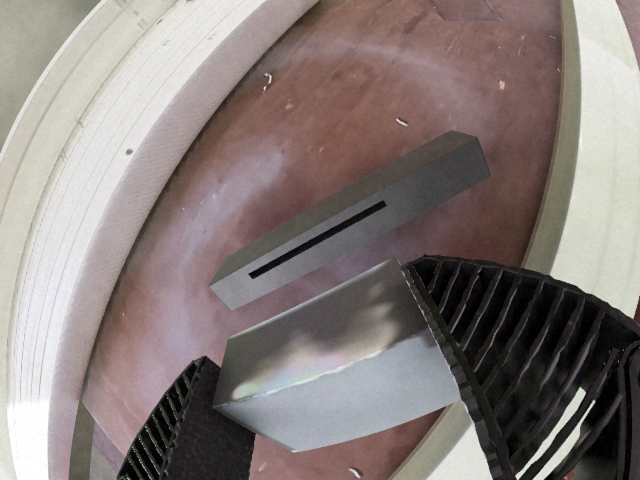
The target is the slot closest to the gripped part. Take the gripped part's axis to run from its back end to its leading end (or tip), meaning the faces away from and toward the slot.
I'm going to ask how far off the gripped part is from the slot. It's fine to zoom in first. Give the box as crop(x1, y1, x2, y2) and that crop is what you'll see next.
crop(180, 150, 450, 420)
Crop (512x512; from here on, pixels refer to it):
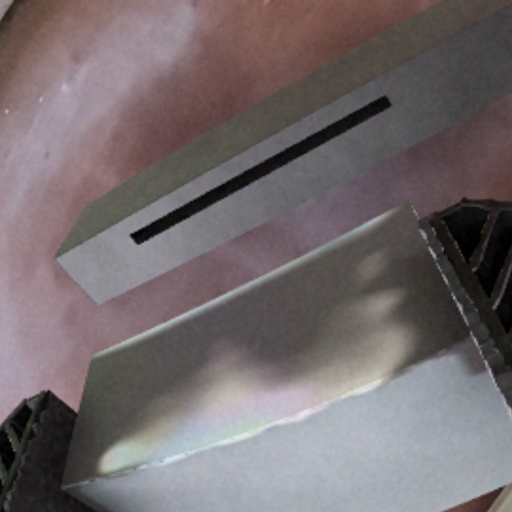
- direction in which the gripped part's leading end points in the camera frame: [-0.02, -0.46, 0.89]
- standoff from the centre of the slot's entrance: 27.6 mm
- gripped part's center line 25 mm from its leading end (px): (229, 435)
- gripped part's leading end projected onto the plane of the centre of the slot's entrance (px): (247, 200)
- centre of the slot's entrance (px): (250, 176)
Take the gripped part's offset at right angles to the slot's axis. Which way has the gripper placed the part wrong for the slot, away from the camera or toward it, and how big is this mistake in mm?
Away from the camera, 5.2 mm.
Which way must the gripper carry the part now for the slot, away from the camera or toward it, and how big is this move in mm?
Toward the camera, 5.2 mm.
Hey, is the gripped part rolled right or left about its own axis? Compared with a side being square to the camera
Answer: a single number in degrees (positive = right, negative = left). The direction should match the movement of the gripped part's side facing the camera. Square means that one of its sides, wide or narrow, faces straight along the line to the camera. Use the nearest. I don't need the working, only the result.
-36
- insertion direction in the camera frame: [0.04, -0.45, 0.89]
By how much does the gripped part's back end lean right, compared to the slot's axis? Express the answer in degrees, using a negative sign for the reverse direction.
3
